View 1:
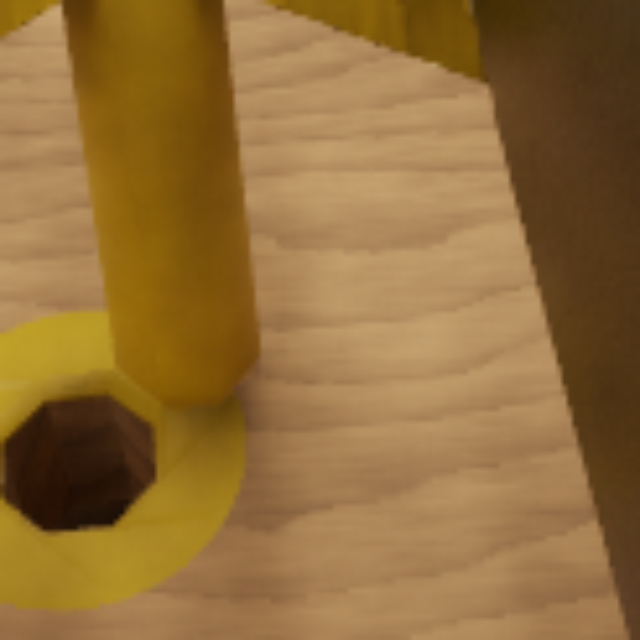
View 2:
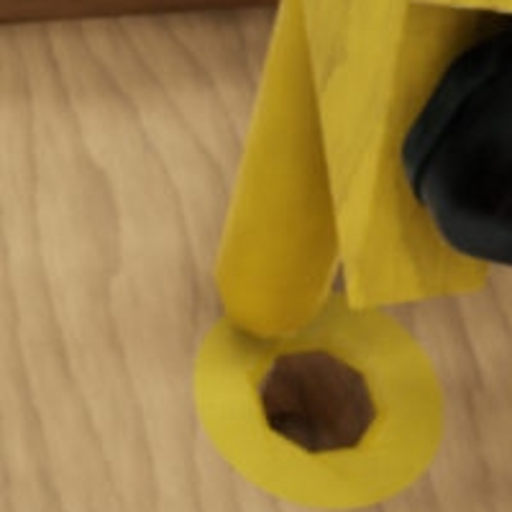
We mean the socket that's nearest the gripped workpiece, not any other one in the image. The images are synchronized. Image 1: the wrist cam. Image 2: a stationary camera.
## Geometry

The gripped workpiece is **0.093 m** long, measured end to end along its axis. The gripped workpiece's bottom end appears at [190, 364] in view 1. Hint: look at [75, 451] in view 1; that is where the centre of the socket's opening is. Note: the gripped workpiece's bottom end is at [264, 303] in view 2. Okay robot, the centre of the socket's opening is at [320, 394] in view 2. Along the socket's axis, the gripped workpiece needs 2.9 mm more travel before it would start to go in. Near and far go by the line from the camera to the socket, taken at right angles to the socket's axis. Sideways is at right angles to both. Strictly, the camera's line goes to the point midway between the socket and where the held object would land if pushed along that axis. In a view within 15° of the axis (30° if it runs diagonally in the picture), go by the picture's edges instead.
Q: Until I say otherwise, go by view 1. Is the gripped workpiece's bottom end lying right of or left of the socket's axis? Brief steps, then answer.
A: Bottom at [190, 364], socket at [75, 451]
Gap along the axis ≈ 2.9 mm
Pushed straight in, it lands at [196, 391]
Its miss has a component of 132.0 px right
Scale that way ≈ 14.29 px/mm
Offset = 132.0 / 14.29 = 9.2 mm
Final answer: right

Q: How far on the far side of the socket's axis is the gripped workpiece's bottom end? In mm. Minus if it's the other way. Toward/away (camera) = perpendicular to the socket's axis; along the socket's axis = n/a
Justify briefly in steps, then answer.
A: View 1: bottom at [190, 364], socket at [75, 451]
View 2: bottom at [264, 303], socket at [320, 394]
Let g be the gap along the axis, d the offset away from view 1's camera, and s the offset to the right in view 1
s ≈ 9.2 mm
In view 1 it looks 3.2 mm out along the axis: 0.63 g + 0.78 d - 0.03 s = 3.2
In view 2 it looks 5.3 mm out along the axis: 0.56 g - 0.62 d + 0.55 s = 5.3
Solving: g = 2.8 mm, d = 2.2 mm
Final answer: 2.2

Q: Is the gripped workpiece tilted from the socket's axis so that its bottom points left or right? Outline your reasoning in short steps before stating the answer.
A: Bottom at [190, 364]
30 mm back along its center line: [147, 35]
If it were straight, that would be at [116, 46]
The difference has a component of 32.5 px right
At about 15.73 px/mm, that's 32.5 / 15.73 = 2.1 mm
Its back end leans asin(2.1 / 30) = 4° that way, so its bottom points left
Final answer: left

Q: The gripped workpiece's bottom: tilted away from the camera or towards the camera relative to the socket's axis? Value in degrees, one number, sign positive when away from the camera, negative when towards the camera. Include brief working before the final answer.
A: If it were straight, the gripped workpiece would be seen about 40° from end-on
It's seen about 41° from end-on
Its back end leans 41 - 40 = 1° away from the camera, so its bottom points towards the camera
Final answer: -1
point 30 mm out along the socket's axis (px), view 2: [416, 197]
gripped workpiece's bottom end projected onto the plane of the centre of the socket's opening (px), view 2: [257, 320]
